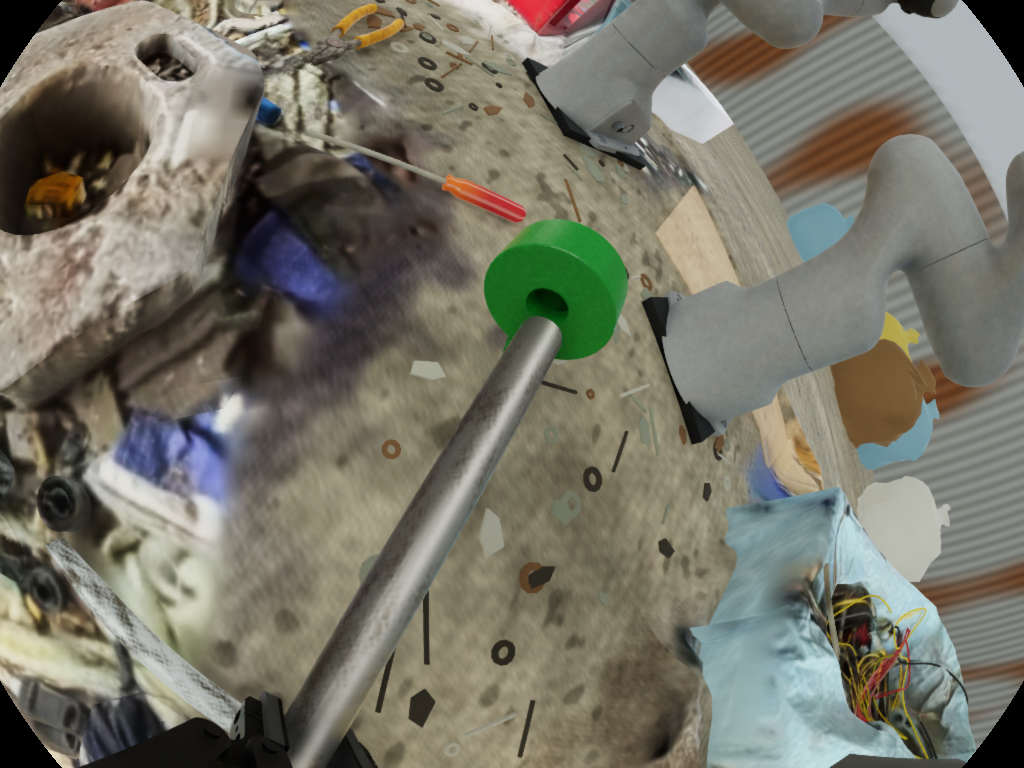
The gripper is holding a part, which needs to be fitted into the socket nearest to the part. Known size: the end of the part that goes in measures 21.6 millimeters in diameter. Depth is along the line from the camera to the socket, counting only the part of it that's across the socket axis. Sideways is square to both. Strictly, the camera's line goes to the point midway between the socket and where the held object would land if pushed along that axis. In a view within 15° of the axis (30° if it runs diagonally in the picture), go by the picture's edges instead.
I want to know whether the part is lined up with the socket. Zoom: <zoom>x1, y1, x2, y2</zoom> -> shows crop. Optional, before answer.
<zoom>410, 250, 630, 470</zoom>
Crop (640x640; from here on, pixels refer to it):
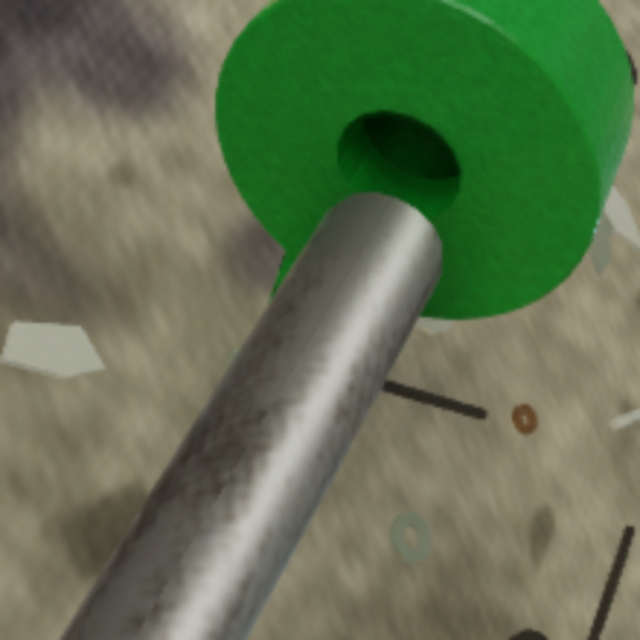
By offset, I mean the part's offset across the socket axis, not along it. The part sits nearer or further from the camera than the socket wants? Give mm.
Further, 2.8 mm.
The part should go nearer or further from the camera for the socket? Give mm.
Nearer, 2.8 mm.
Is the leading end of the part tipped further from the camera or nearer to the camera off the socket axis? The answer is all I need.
Nearer
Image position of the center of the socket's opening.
(398, 166)
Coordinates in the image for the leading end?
(387, 237)
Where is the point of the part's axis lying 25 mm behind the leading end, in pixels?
(325, 344)
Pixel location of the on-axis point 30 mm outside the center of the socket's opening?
(332, 274)
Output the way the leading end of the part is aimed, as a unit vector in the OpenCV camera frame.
[0.43, -0.74, 0.51]
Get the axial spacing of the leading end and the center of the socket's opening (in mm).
13.6
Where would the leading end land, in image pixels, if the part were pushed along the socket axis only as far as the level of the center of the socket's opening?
(414, 190)
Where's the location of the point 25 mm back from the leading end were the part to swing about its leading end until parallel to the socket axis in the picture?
(330, 335)
